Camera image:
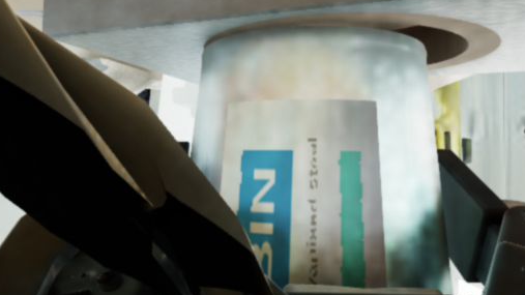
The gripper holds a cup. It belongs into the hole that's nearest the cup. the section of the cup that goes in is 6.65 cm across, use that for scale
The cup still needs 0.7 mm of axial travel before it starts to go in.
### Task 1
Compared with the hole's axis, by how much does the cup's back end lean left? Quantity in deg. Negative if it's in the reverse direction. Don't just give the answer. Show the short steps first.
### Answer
Leading end at (310, 55)
50 mm back along its center line: (309, 224)
If it were straight, that would be at (307, 223)
The difference has a component of 1.4 px right
At about 3.47 px/mm, that's 1.4 / 3.47 = 0.4 mm
Its back end leans asin(0.4 / 50) = 0° that way
Final answer: 0
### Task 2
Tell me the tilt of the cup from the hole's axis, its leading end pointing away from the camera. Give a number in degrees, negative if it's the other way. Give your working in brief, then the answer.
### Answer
If it were straight, the cup would be seen about 78° from end-on
It's seen about 77° from end-on
Its back end leans 78 - 77 = 1° towards the camera, so its leading end points away from the camera
Final answer: 1
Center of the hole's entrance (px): (343, 52)
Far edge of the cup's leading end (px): (313, 75)
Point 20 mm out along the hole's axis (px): (342, 119)
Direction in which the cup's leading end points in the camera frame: [0.02, -1.00, 0.08]
